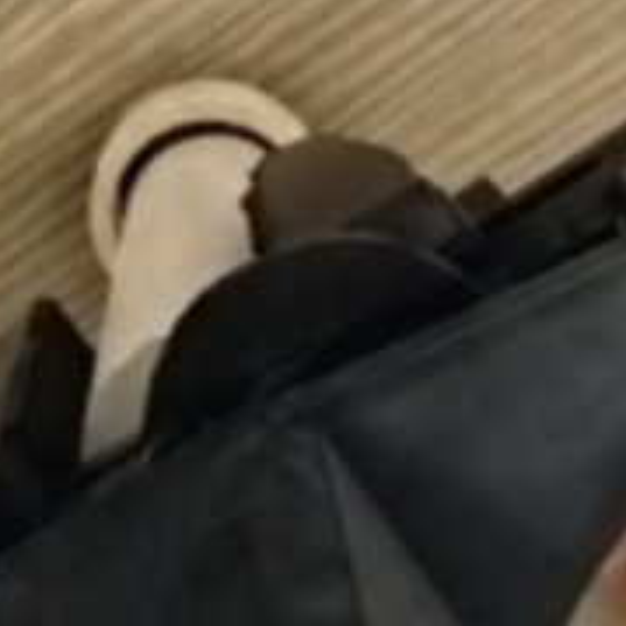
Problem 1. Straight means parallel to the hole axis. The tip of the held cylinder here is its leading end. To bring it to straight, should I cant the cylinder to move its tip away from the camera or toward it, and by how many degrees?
Tip toward the camera, 4°
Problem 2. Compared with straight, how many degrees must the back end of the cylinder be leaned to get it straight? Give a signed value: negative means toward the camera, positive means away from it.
+4°
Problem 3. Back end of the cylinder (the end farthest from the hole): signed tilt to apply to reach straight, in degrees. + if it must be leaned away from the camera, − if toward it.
4°
